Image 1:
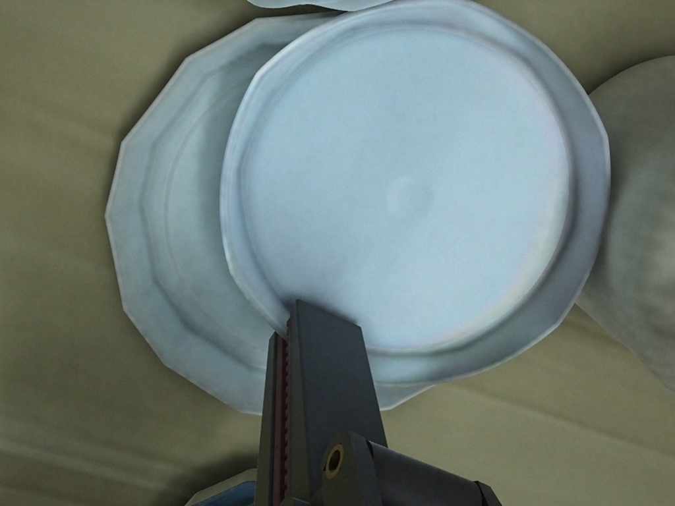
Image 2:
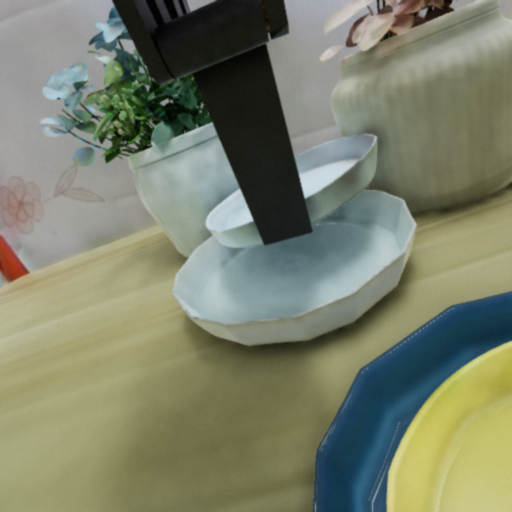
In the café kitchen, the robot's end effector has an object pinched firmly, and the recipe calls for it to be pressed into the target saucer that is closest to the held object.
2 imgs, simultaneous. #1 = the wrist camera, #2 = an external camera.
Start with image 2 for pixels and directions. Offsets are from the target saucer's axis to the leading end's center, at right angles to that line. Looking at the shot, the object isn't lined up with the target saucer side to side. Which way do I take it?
Left
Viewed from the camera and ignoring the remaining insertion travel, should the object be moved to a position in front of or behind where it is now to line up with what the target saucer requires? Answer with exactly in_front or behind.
in_front
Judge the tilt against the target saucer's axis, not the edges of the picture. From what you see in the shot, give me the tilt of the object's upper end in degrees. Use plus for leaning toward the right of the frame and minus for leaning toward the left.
-8°
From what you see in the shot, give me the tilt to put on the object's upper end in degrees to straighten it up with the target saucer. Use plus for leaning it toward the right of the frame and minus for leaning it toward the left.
8°
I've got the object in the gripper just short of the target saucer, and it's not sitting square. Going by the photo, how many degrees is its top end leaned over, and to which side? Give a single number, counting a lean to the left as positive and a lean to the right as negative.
8°
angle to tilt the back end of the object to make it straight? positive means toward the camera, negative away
+2°
